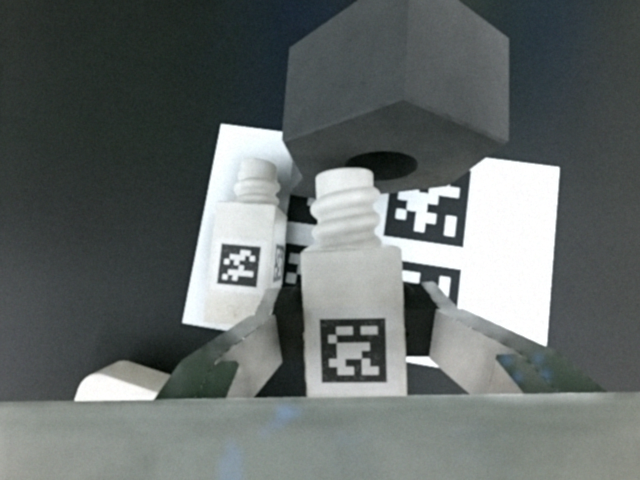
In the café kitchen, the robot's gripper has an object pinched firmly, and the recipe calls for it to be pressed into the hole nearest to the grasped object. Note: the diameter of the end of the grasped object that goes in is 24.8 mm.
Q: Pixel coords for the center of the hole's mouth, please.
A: (379, 168)

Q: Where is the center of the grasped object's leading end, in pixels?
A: (343, 175)

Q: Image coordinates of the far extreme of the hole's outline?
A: (376, 180)

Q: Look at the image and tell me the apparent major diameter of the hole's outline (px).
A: 75 px

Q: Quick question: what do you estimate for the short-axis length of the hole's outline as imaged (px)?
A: 30 px

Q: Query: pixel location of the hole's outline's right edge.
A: (417, 168)

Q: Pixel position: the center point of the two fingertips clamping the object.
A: (348, 300)

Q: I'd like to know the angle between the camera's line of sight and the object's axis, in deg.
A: 76°

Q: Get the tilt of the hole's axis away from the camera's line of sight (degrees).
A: 67°

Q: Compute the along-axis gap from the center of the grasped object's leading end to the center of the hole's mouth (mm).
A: 4.0 mm

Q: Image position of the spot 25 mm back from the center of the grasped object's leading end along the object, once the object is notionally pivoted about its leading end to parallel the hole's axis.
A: (339, 245)

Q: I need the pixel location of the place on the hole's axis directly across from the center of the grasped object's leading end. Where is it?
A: (378, 178)

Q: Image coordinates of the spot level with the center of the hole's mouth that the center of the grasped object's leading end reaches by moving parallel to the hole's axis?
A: (344, 164)

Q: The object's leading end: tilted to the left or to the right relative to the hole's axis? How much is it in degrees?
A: left, 6°

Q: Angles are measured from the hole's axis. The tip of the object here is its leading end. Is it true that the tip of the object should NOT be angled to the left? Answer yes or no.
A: yes

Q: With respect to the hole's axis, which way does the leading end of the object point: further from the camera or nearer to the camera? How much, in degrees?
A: nearer, 7°

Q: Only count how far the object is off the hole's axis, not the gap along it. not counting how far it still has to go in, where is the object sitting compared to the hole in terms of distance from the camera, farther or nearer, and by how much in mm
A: nearer, 3.1 mm
